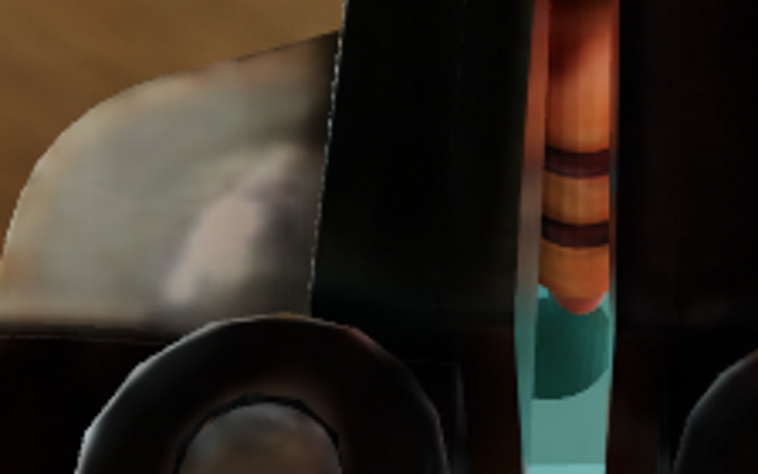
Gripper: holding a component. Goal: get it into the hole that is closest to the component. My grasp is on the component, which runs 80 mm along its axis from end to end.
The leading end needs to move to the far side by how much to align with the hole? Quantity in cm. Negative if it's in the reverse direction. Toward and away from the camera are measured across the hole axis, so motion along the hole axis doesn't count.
-0.21
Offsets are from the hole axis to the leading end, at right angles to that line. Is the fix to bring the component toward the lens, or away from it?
Toward the lens, 2.1 mm.
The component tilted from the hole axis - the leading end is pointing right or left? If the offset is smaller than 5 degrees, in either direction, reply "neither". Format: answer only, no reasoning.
neither
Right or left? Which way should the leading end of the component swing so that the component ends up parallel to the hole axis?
Left
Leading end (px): (578, 296)
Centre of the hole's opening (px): (544, 338)
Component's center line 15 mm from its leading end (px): (580, 144)
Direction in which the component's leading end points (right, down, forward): [0.02, 0.69, 0.72]
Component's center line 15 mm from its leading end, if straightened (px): (596, 143)
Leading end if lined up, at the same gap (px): (546, 320)
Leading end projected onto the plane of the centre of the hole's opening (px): (576, 314)
